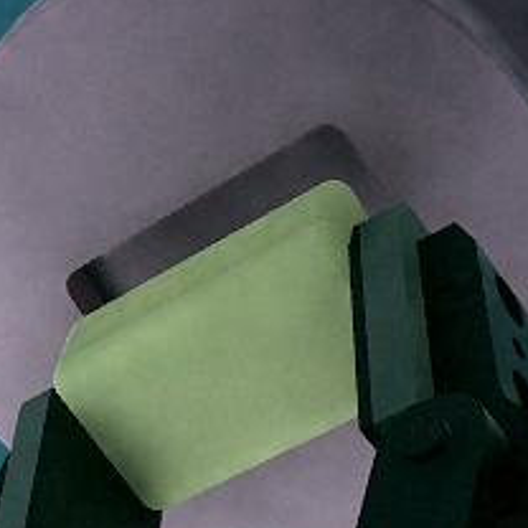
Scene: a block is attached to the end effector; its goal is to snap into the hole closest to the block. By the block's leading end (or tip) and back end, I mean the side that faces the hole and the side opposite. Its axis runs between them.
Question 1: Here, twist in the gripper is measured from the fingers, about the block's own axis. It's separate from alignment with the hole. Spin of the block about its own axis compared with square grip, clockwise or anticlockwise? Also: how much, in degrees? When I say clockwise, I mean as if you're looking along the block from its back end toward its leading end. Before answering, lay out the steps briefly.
Across its leading end, its midline runs from (118, 389) to (392, 244)
Square in the fingers, that would run from (118, 389) to (393, 244)
So it's rolled about 0°
Answer: 0 deg
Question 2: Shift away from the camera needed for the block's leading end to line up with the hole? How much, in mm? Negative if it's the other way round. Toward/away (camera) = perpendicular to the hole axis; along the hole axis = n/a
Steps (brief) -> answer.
Leading end at (249, 319), hole at (243, 281)
Gap along the axis ≈ 14.5 mm
Pushed straight in, it lands at (259, 273)
Its miss has a component of 11.7 px nearer to the camera
Scale that way ≈ 6.61 px/mm
Offset = 11.7 / 6.61 = 1.8 mm
Answer: 1.8
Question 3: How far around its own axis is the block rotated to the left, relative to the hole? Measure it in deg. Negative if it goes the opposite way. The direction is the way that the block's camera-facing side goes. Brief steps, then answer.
Across its leading end, its midline runs from (118, 389) to (392, 244)
Matched to the hole, that would run from (118, 388) to (393, 244)
So it's rolled about 0°
Answer: 0
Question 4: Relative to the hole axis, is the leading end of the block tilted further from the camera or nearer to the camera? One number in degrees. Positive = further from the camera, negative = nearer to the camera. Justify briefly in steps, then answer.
Leading end at (249, 319)
10 mm back along its center line: (240, 361)
If it were straight, that would be at (242, 355)
The difference has a component of 5.8 px further from the camera
At about 7.18 px/mm, that's 5.8 / 7.18 = 0.8 mm
Its back end leans asin(0.8 / 10) = 5° that way, so its leading end points nearer to the camera
Answer: -5
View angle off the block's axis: 31 deg
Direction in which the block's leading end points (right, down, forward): [0.12, -0.53, 0.84]
